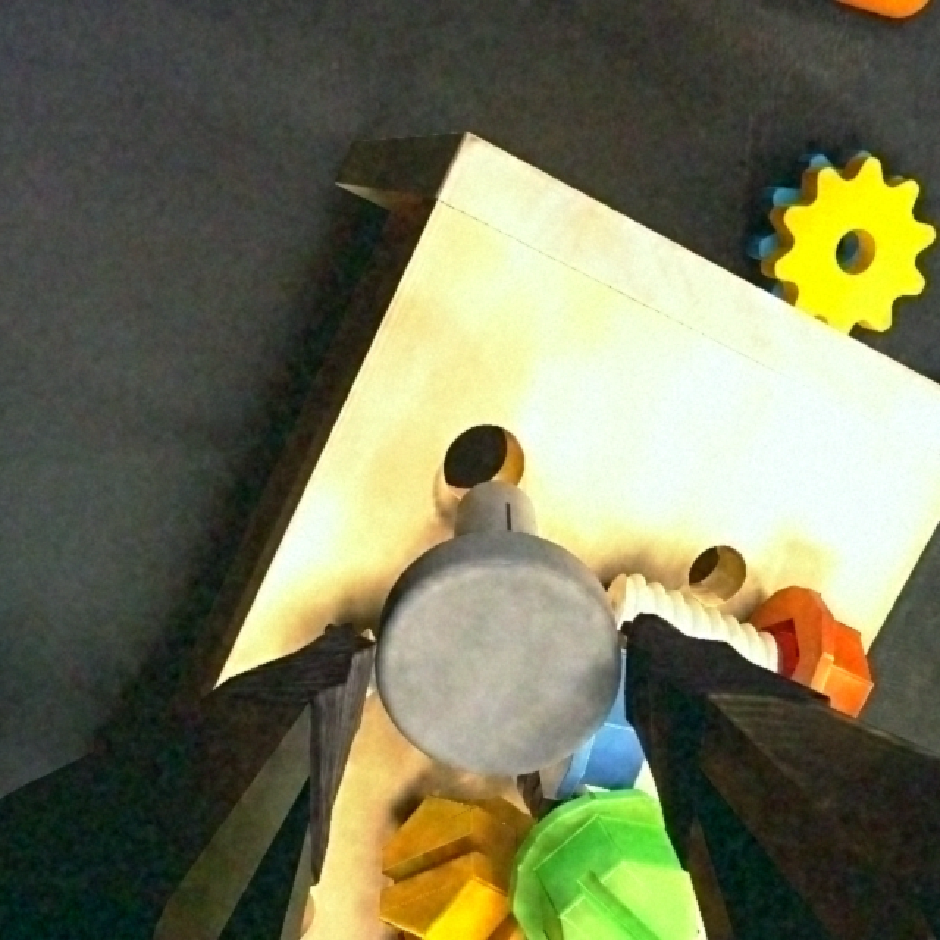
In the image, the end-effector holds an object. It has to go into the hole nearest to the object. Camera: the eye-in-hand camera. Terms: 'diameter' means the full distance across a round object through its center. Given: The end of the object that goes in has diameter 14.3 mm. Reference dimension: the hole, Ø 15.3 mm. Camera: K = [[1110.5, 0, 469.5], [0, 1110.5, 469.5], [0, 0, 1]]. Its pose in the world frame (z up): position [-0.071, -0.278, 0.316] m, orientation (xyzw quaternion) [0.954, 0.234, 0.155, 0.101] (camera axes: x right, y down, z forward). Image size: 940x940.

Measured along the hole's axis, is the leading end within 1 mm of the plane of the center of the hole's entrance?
No
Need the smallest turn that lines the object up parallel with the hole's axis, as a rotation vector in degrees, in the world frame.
[-11, 11, 0]
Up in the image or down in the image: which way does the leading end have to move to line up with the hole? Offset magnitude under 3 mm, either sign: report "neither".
Up
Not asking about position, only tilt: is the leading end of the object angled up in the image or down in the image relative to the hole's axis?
Up
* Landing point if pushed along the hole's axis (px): (481, 501)
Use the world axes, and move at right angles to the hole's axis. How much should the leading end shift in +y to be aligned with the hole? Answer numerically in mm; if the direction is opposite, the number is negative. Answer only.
6.1
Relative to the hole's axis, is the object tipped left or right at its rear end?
Left
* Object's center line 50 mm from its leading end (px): (498, 656)
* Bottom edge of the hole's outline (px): (484, 506)
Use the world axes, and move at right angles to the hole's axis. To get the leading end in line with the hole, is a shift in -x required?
Yes
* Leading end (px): (495, 517)
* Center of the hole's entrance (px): (484, 465)
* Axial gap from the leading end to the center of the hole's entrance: 9.7 mm
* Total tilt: 16°
